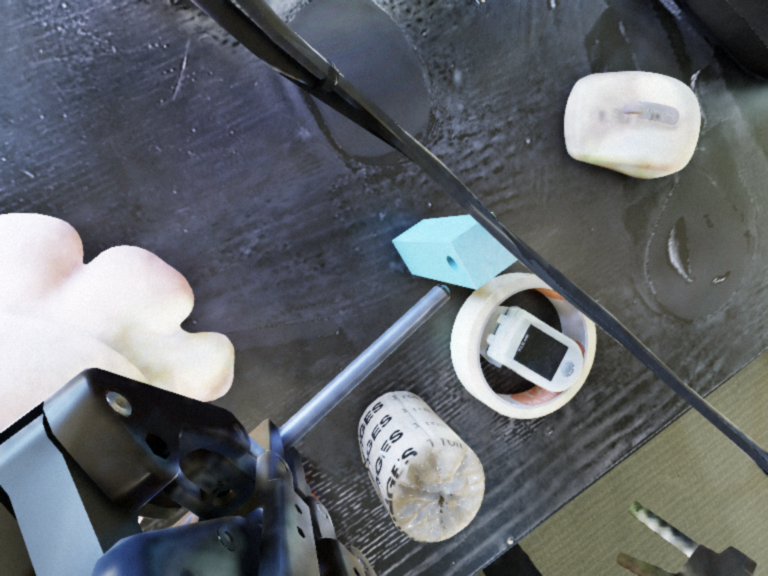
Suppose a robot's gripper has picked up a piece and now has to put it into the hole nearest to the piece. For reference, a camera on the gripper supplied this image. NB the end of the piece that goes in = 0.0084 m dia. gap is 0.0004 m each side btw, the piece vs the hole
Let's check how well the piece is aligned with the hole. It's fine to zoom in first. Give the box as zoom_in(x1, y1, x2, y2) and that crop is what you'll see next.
zoom_in(400, 240, 500, 340)
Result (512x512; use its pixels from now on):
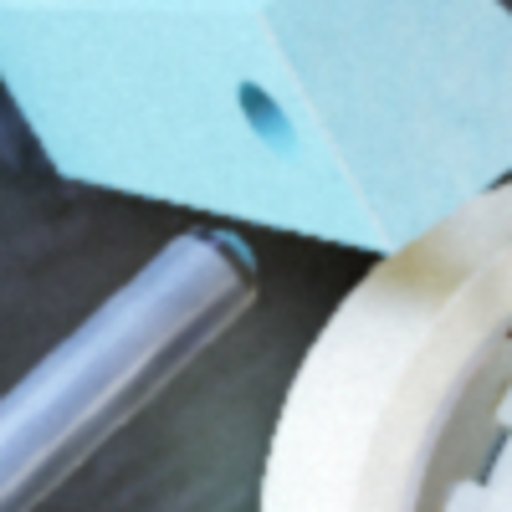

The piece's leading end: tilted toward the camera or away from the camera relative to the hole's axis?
Away

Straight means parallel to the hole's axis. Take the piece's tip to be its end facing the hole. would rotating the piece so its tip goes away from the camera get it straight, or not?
no

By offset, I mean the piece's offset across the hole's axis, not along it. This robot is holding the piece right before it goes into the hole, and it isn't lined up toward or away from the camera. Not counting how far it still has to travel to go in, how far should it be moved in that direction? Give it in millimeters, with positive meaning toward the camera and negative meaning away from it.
-3.2 mm

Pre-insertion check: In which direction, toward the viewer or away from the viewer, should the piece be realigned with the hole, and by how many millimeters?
Away from the viewer, 3.2 mm

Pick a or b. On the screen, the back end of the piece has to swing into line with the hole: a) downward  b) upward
b

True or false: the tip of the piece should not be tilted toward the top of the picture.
True

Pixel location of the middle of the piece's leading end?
(240, 245)

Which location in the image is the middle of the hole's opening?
(269, 123)

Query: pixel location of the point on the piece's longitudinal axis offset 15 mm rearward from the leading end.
(122, 356)

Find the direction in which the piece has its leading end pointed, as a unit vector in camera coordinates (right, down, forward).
[0.72, -0.63, 0.29]

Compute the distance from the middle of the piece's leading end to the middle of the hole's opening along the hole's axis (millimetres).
9.9

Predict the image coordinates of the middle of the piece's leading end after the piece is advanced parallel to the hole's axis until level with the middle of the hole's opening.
(327, 183)

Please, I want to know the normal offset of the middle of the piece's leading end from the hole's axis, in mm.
8.0
